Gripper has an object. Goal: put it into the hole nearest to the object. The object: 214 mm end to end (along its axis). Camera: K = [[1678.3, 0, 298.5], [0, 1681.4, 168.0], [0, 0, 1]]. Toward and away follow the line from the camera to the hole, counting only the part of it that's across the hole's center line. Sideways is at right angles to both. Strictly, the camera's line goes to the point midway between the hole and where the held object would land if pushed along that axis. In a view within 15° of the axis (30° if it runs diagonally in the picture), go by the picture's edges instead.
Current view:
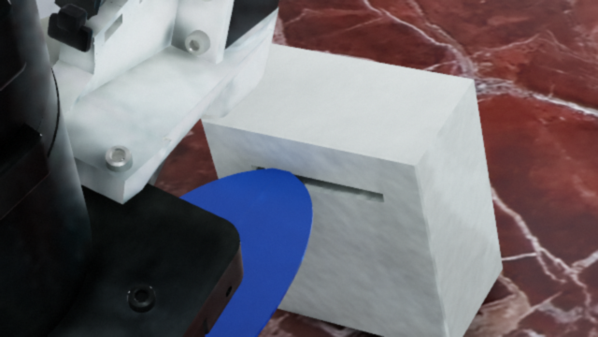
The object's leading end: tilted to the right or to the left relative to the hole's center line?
Right

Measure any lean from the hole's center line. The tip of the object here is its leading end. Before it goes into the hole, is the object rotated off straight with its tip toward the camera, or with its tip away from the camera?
It's rotated with its tip away from the camera.

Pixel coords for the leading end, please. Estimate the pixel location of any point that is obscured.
(281, 171)

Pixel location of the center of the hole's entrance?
(317, 185)

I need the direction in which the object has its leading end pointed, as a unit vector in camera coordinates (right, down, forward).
[0.48, -0.56, 0.67]

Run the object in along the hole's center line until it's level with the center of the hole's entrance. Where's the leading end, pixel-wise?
(284, 167)

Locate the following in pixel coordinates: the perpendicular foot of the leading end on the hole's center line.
(314, 189)

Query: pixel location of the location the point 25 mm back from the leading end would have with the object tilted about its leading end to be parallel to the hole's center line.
(241, 225)
